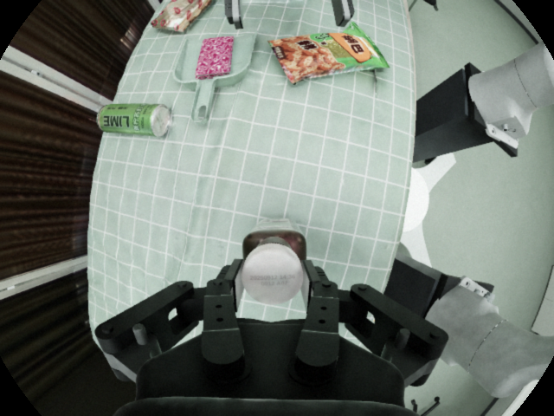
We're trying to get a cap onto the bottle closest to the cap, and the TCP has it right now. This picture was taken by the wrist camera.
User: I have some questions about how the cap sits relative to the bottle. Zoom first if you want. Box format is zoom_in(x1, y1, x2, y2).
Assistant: zoom_in(220, 220, 320, 320)
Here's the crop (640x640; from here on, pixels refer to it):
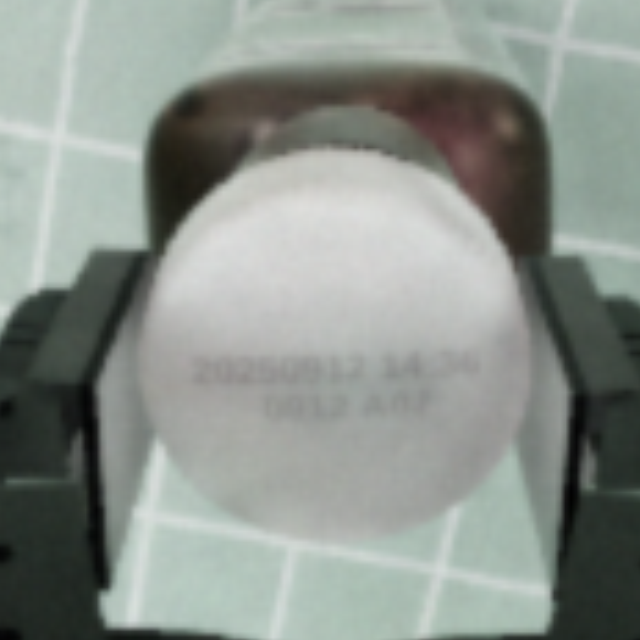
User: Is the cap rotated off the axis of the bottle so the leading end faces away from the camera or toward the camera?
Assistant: toward
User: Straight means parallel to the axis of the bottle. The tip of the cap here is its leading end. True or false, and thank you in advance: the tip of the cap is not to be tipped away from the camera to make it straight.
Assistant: False
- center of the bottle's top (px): (338, 276)
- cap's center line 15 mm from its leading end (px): (334, 380)
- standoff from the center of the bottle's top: 17.4 mm
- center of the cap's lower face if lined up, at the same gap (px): (332, 320)
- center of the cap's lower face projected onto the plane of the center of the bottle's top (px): (341, 279)
